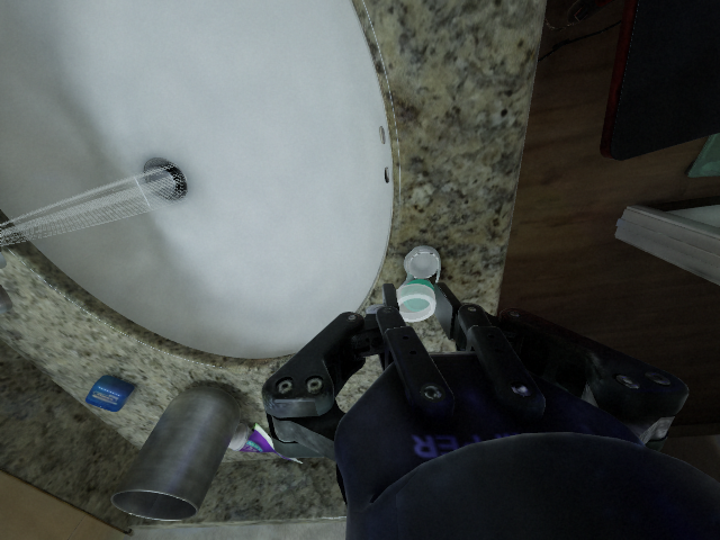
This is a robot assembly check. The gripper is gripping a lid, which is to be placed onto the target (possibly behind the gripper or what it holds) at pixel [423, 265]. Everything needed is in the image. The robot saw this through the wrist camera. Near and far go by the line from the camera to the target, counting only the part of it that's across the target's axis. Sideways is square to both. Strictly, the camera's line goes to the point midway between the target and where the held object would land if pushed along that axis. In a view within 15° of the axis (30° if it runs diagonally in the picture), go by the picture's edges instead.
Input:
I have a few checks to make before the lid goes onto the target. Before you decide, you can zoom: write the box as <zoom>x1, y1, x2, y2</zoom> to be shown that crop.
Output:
<zoom>360, 210, 480, 330</zoom>
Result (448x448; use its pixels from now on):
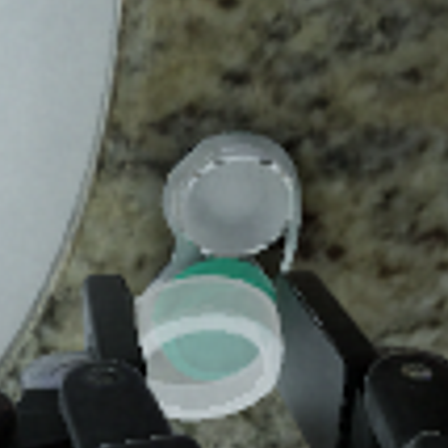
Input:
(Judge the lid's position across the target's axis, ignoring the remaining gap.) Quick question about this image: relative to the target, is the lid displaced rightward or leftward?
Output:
It's displaced leftward.
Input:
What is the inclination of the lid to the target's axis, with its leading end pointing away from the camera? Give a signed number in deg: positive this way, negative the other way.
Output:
-10
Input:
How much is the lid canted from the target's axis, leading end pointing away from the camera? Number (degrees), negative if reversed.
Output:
-10
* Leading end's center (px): [194, 334]
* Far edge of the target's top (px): [251, 255]
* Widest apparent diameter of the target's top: 121 px
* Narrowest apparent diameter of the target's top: 100 px
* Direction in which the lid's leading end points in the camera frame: [0.00, -0.66, 0.75]
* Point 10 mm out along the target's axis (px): [245, 231]
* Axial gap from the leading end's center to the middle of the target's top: 43.9 mm
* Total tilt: 11 degrees
